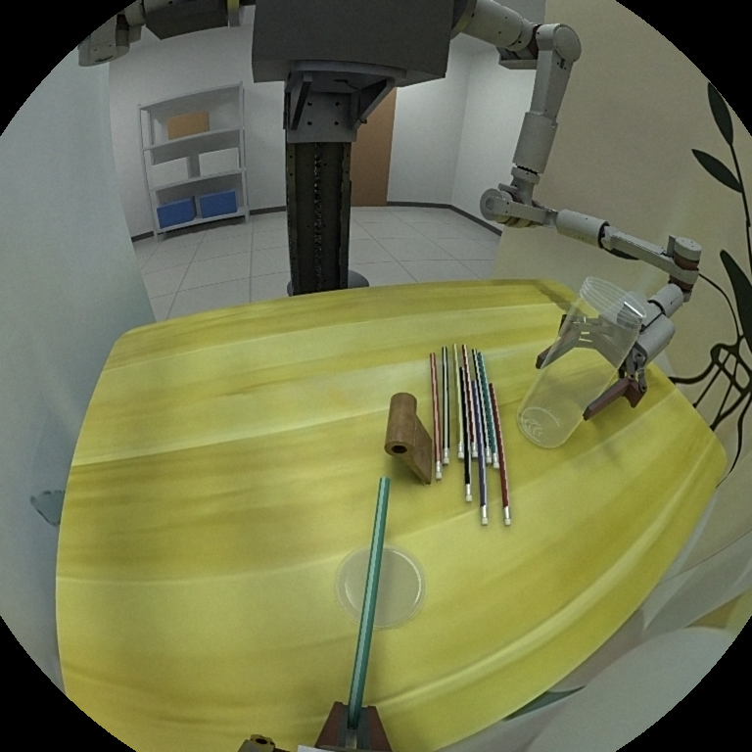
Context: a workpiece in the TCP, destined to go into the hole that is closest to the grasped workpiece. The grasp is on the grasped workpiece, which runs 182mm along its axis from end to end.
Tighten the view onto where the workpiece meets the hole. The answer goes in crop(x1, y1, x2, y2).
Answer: crop(320, 410, 460, 550)
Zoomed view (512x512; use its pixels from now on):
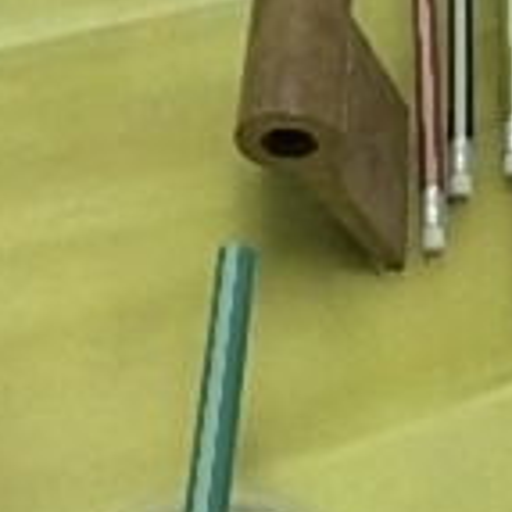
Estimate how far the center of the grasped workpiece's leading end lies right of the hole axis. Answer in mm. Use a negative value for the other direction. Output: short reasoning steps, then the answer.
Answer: Leading end at (237, 253), hole at (288, 143)
Gap along the axis ≈ 31.9 mm
Pushed straight in, it lands at (254, 117)
Its miss has a component of 36.8 px left
Scale that way ≈ 4.77 px/mm
Offset = 36.8 / 4.77 = 7.7 mm
So: -7.7
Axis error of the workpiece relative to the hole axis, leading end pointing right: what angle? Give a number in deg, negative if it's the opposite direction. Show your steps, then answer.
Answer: Leading end at (237, 253)
30 mm back along its center line: (220, 395)
If it were straight, that would be at (218, 398)
The difference has a component of 2.4 px right
At about 5.68 px/mm, that's 2.4 / 5.68 = 0.4 mm
Its rear end leans asin(0.4 / 30) = 1° that way, so its leading end points left
So: -1
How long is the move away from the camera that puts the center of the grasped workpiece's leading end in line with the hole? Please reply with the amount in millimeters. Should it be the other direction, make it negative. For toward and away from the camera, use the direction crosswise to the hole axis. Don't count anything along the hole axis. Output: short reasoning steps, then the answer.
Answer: Leading end at (237, 253), hole at (288, 143)
Gap along the axis ≈ 31.9 mm
Pushed straight in, it lands at (254, 117)
Its miss has a component of 22.4 px towards the camera
Scale that way ≈ 2.63 px/mm
Offset = 22.4 / 2.63 = 8.5 mm
So: 8.5
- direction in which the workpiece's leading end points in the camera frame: [0.11, -0.64, 0.76]
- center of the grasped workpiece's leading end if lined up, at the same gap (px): (274, 276)
